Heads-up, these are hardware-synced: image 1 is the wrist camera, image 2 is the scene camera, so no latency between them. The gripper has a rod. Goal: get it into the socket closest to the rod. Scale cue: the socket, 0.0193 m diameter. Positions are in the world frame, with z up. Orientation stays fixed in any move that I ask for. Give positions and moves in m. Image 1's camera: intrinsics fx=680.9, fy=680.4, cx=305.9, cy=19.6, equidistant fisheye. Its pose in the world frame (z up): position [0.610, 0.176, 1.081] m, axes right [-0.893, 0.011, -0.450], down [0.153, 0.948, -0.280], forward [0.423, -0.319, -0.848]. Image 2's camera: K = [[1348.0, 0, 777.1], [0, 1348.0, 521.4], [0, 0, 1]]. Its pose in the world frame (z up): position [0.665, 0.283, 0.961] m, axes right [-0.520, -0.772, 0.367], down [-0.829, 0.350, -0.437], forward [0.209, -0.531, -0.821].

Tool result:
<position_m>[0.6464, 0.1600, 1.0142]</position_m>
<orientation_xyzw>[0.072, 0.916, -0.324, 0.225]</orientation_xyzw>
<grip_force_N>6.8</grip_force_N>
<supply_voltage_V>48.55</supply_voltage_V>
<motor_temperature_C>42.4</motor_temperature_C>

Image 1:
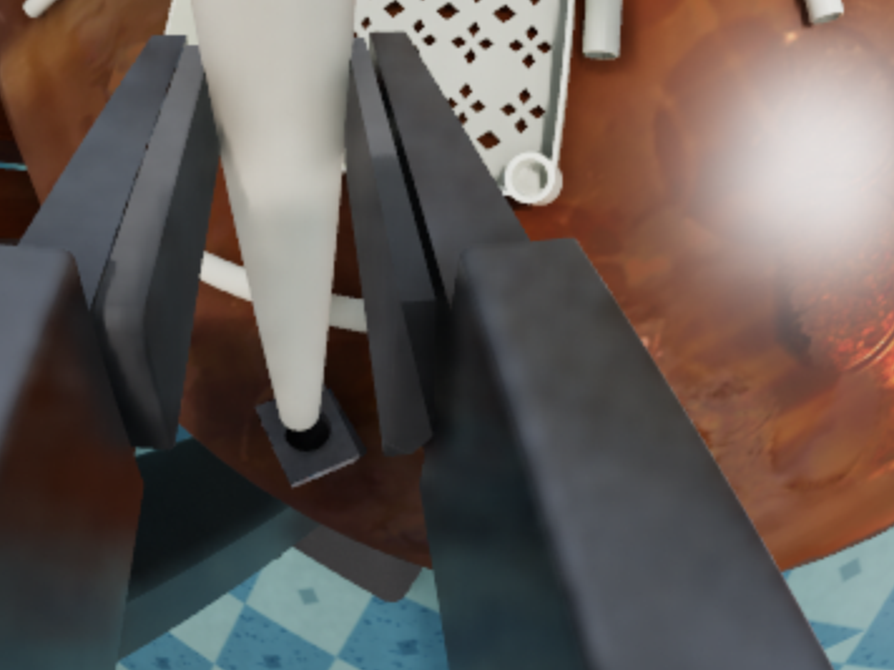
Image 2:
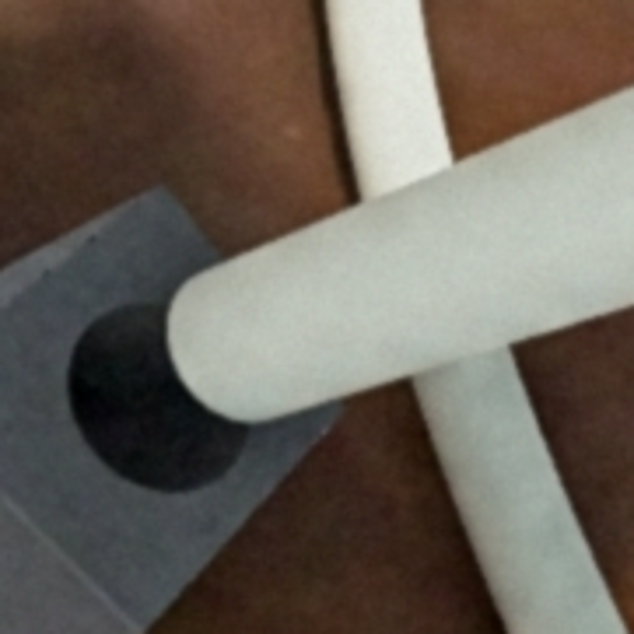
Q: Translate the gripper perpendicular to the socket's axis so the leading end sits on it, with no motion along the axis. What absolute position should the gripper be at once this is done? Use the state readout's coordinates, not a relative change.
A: [0.6429, 0.1659, 1.0152]
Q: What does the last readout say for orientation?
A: [0.072, 0.916, -0.324, 0.225]
